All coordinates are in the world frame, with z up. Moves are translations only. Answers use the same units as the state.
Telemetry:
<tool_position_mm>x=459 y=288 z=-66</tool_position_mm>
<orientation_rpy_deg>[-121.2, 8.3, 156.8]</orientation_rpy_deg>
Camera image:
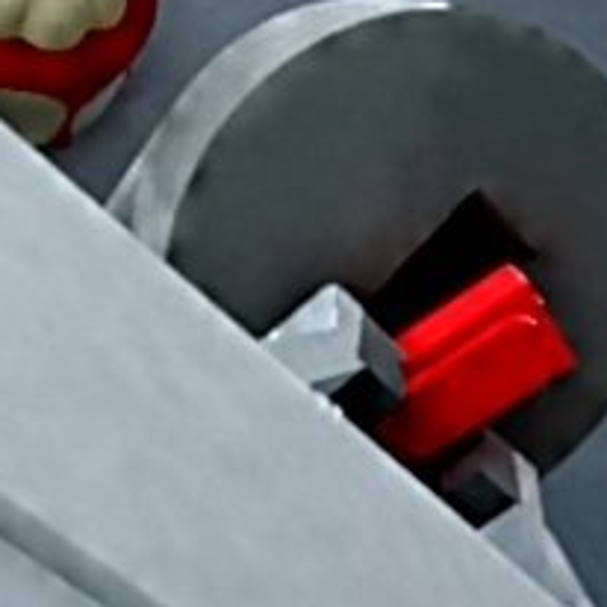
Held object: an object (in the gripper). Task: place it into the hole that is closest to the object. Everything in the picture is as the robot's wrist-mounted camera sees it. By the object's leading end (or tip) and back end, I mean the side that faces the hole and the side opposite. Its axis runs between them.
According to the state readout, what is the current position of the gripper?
x=459 y=288 z=-66
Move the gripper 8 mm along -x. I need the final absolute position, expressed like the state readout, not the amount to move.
x=451 y=288 z=-66
